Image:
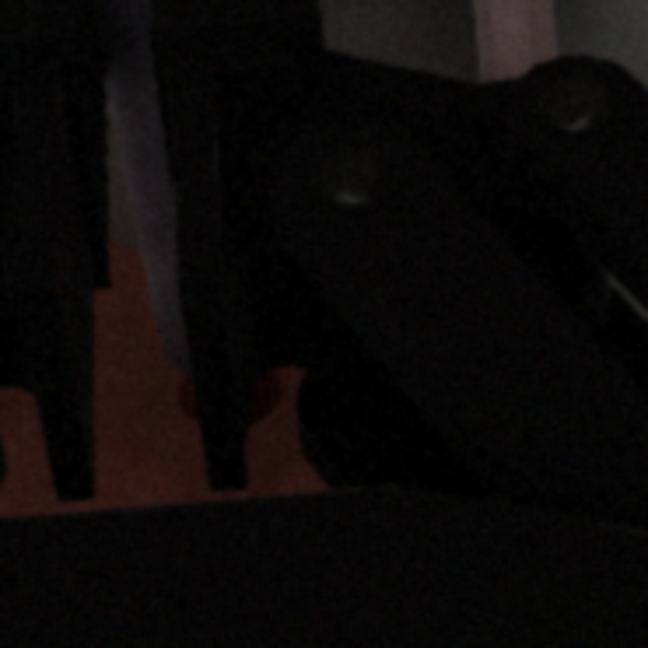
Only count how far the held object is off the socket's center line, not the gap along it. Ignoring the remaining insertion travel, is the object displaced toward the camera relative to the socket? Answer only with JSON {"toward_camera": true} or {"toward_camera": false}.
{"toward_camera": false}

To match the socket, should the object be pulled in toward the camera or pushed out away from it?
Pulled in

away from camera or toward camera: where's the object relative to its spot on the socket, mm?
away from camera, 2.0 mm

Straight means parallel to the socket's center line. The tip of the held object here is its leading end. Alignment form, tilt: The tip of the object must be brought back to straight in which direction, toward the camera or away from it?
The tip must be brought back 12° toward the camera.

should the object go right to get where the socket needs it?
yes
